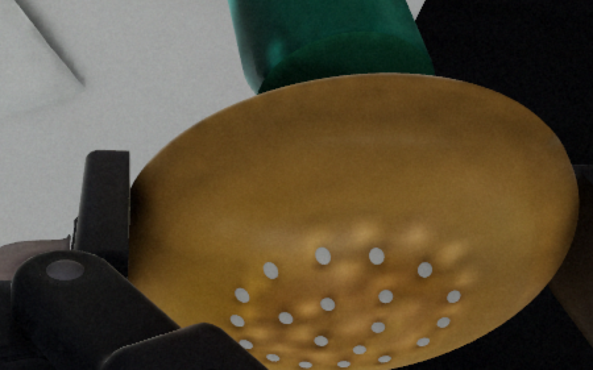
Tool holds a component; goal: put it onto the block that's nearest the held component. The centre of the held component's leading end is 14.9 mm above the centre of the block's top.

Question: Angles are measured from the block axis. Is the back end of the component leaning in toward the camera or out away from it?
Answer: away
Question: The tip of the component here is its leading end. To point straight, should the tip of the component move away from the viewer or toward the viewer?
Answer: away
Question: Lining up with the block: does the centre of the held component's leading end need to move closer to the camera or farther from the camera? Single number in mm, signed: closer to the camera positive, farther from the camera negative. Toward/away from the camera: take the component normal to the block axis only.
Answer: 9.2
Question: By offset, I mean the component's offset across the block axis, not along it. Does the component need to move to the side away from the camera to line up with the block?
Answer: No
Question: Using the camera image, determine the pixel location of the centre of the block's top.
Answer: x=346, y=101
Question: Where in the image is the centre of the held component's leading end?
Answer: x=339, y=214
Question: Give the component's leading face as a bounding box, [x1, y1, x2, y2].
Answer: [119, 67, 565, 321]
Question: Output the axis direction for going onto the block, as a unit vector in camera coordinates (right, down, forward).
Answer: [-0.09, -0.66, 0.74]
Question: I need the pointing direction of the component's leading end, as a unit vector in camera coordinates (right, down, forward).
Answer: [-0.05, -0.74, 0.68]
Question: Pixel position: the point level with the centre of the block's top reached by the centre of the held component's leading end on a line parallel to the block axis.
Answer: x=319, y=147
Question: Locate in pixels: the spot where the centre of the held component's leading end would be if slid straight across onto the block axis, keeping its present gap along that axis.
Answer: x=368, y=168
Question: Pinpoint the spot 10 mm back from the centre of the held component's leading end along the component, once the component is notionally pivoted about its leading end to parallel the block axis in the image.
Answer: x=353, y=265
